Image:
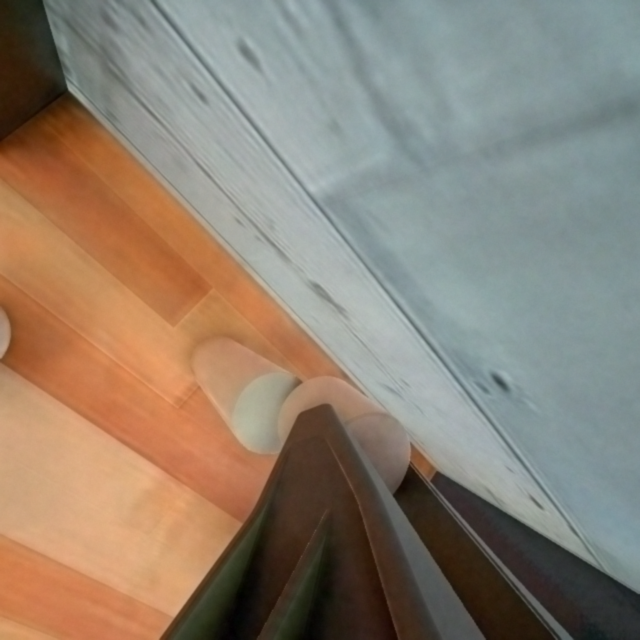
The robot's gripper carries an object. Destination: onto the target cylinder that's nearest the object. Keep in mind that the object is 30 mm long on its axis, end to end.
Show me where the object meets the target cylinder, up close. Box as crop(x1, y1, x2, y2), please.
crop(190, 310, 390, 510)
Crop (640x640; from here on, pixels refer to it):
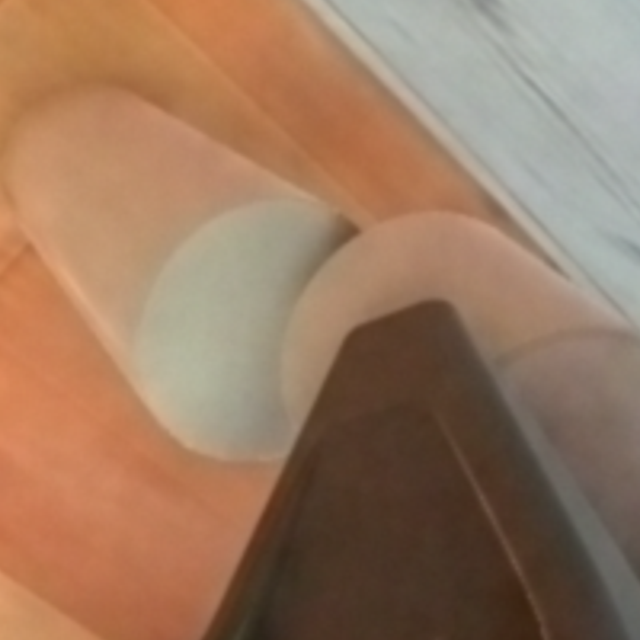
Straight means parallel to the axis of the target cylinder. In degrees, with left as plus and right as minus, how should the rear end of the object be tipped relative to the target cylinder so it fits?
-4°
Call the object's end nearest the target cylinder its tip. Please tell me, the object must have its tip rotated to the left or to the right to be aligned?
To the left.
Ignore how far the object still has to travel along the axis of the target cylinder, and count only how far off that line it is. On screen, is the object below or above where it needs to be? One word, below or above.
above
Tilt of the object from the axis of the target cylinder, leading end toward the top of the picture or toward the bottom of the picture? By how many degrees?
Up, 5°
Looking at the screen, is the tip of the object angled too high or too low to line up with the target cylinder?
Too high
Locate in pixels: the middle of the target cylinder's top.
(269, 330)
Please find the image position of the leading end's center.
(416, 347)
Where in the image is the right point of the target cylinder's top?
(393, 309)
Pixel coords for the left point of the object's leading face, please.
(279, 368)
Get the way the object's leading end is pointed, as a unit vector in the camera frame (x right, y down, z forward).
[-0.39, -0.18, 0.90]
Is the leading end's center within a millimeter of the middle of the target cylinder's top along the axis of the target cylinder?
No
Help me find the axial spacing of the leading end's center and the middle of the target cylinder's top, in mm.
15.1 mm
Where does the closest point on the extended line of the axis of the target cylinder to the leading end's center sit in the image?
(323, 379)
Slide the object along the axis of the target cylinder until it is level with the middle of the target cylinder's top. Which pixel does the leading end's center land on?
(355, 304)
